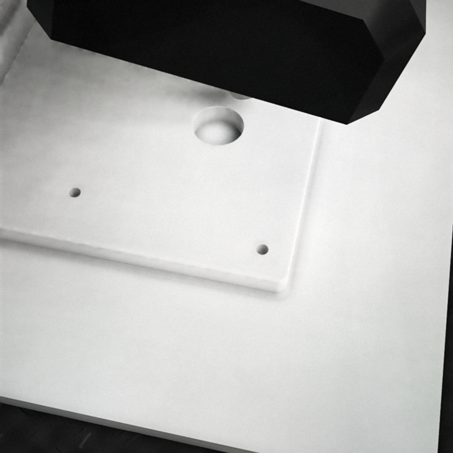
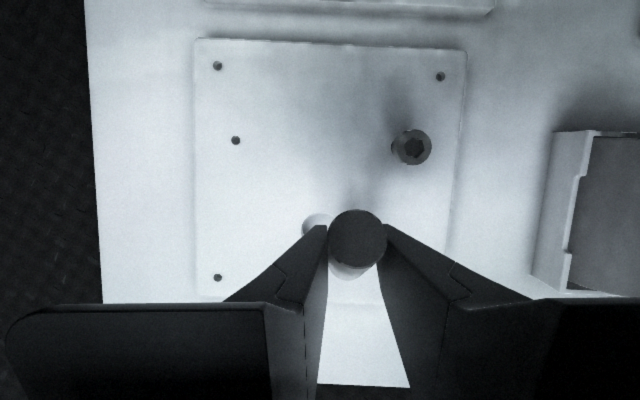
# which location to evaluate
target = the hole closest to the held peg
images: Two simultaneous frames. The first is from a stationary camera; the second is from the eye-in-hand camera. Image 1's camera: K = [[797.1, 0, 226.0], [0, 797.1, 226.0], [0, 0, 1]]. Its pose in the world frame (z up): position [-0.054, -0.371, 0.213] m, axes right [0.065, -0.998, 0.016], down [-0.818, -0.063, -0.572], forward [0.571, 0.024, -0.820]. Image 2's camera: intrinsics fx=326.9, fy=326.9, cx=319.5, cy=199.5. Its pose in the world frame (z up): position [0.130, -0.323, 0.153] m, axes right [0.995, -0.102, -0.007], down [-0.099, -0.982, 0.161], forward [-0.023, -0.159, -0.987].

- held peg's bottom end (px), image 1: (251, 82)
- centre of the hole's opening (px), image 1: (217, 125)
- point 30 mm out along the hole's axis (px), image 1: (218, 58)
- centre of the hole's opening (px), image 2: (320, 231)
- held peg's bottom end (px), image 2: (347, 260)
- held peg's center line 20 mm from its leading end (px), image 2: (350, 253)
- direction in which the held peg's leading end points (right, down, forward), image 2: [0.03, 0.30, 0.95]
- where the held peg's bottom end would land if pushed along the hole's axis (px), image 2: (345, 252)
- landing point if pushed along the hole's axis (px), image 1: (250, 105)

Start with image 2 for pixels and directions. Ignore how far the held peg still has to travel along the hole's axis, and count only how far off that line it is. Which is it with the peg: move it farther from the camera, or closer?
Move it closer to the camera, 10.6 mm.

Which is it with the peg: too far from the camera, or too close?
Too far from the camera, 10.6 mm.

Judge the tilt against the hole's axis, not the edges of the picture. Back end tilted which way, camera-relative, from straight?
Toward the camera.

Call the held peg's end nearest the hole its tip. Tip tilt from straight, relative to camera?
27° away from the camera.

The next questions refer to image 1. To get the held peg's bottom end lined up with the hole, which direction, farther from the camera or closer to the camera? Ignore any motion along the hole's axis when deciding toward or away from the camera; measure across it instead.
closer

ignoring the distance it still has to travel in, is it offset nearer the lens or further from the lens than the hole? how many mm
further from the lens, 9.4 mm
